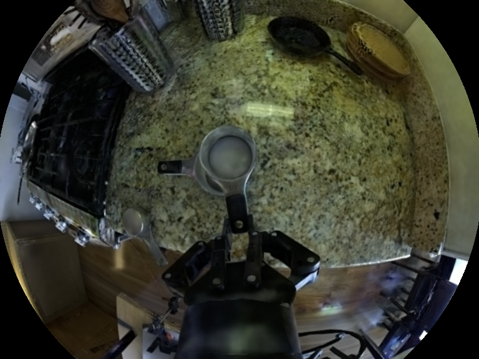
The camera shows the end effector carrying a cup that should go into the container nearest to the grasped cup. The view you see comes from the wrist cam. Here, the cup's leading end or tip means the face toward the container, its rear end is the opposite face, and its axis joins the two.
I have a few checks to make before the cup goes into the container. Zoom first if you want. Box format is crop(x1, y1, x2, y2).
crop(160, 100, 290, 230)
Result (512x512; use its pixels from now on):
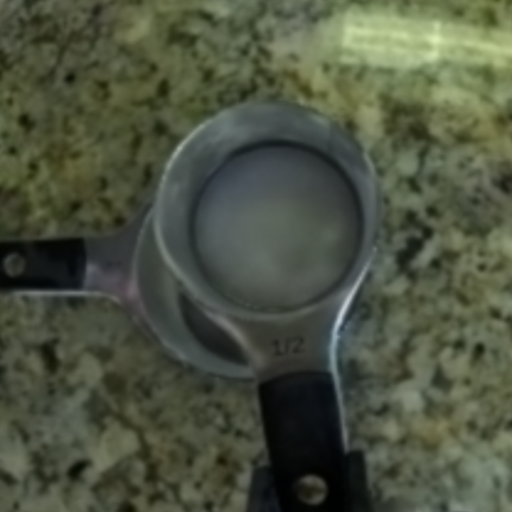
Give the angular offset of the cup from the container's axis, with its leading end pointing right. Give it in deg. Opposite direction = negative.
-2
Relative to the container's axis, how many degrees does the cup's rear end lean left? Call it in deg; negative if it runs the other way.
-2
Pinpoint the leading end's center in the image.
(275, 225)
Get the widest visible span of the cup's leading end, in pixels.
177
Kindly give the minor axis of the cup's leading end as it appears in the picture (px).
172
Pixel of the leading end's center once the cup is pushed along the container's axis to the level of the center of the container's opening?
(276, 227)
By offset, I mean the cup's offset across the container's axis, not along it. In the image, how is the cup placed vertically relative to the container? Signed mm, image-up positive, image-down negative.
+12.7 mm
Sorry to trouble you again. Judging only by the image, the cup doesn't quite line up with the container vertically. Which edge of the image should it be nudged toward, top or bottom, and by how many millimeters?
Bottom, 12.7 mm
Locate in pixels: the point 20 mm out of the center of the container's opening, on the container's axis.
(235, 252)
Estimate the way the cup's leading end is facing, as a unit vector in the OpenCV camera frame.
[0.04, 0.02, 1.00]
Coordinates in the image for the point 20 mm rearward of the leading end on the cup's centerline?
(270, 216)
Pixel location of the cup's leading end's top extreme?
(276, 140)
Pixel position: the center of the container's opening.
(244, 262)
